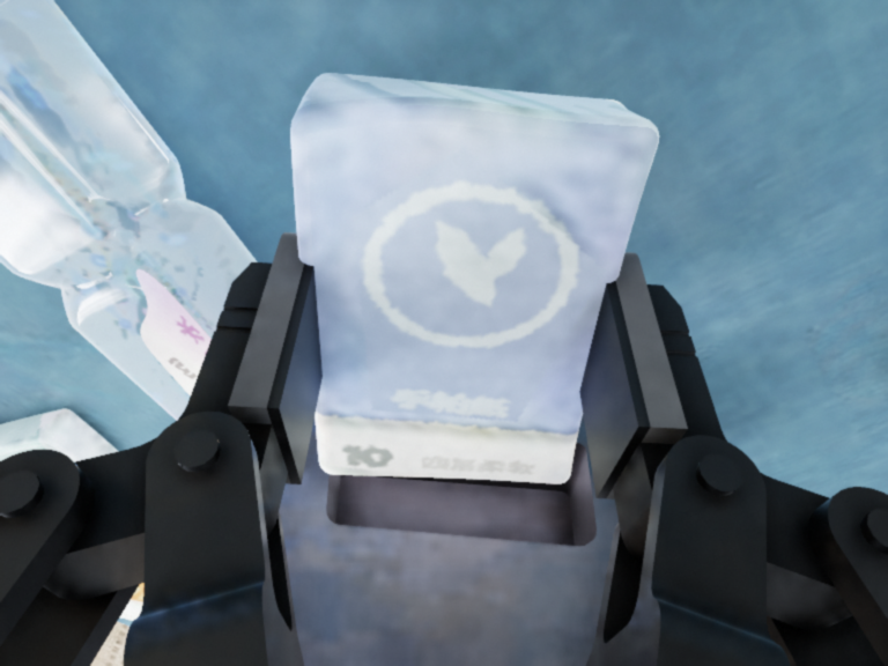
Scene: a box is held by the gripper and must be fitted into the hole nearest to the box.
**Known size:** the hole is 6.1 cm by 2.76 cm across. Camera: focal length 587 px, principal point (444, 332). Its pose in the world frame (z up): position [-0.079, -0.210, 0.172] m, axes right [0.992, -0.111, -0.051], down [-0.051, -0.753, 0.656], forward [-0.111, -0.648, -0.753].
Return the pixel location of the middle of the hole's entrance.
(458, 481)
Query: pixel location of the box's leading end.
(442, 447)
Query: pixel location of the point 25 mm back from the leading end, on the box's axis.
(449, 359)
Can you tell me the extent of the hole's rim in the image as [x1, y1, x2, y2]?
[326, 426, 596, 546]
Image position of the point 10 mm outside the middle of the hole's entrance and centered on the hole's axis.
(462, 454)
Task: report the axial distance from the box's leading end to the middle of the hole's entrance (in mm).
6.8
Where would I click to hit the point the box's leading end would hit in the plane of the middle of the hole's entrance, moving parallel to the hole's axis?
(440, 465)
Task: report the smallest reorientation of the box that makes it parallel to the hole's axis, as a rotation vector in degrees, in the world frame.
[6, -1, 0]
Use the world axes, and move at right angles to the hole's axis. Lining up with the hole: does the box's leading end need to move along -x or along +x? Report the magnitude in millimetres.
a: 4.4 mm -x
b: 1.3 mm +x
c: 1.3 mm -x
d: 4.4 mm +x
d
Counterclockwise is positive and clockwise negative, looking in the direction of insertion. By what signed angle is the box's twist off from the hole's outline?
+2°
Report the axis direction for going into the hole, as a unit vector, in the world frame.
[-0.16, -0.99, 0.00]
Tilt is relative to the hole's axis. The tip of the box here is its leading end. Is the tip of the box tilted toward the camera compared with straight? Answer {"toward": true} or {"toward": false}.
{"toward": true}
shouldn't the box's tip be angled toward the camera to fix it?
no
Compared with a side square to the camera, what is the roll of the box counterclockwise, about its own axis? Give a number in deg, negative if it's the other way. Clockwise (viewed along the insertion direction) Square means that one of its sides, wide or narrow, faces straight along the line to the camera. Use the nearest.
3
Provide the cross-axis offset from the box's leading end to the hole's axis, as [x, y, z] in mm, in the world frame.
[4.4, -0.7, 3.8]
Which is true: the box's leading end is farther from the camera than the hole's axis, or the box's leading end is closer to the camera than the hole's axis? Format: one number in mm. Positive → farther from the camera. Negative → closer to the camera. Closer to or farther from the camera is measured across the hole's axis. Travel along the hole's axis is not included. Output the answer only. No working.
3.7
